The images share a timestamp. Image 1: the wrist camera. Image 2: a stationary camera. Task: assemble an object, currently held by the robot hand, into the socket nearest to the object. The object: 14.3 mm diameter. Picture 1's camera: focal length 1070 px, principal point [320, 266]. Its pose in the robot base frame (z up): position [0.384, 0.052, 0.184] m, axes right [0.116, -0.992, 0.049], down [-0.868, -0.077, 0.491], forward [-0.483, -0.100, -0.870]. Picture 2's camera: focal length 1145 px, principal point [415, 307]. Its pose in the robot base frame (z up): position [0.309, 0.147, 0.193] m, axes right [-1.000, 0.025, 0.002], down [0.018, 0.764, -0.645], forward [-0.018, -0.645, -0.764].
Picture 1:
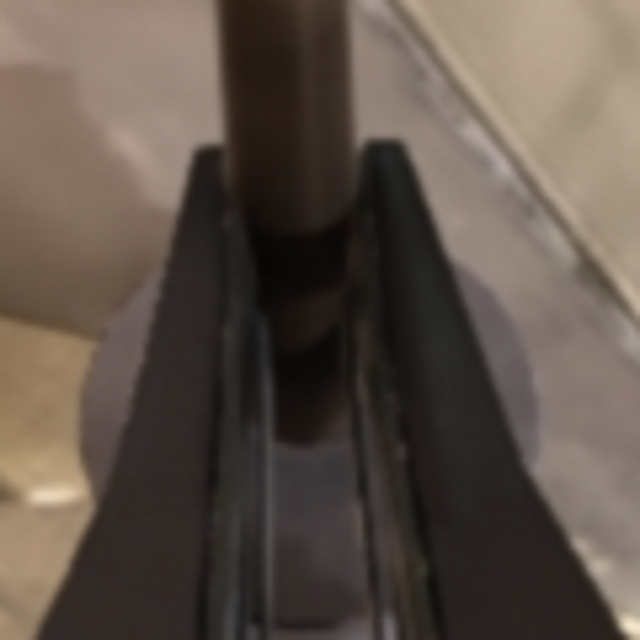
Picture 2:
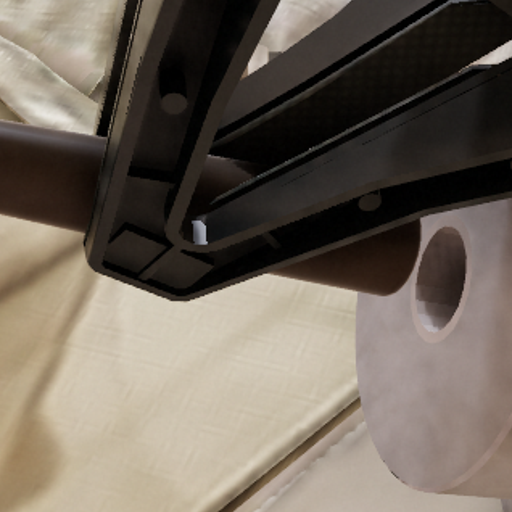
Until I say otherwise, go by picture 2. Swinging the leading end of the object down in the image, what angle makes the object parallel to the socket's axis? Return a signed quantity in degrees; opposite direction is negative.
-1

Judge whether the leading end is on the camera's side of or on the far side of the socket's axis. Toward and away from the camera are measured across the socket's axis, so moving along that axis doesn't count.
camera's side

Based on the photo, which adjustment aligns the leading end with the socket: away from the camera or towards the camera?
away
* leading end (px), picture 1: [304, 399]
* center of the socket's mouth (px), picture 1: [309, 394]
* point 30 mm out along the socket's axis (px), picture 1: [300, 258]
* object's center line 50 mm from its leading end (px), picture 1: [287, 112]
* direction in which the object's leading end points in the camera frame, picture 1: [0.02, 0.58, 0.82]
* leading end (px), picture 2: [402, 246]
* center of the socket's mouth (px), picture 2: [440, 278]
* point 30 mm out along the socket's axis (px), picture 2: [238, 244]
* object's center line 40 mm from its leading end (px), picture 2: [106, 188]
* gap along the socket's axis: 0.85 cm
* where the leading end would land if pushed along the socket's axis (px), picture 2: [457, 256]
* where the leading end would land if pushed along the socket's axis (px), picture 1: [306, 432]

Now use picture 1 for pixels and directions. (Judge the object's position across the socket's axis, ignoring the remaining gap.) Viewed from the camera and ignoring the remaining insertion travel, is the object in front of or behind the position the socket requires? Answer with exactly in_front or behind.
in_front

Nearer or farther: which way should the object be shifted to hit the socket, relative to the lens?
Farther
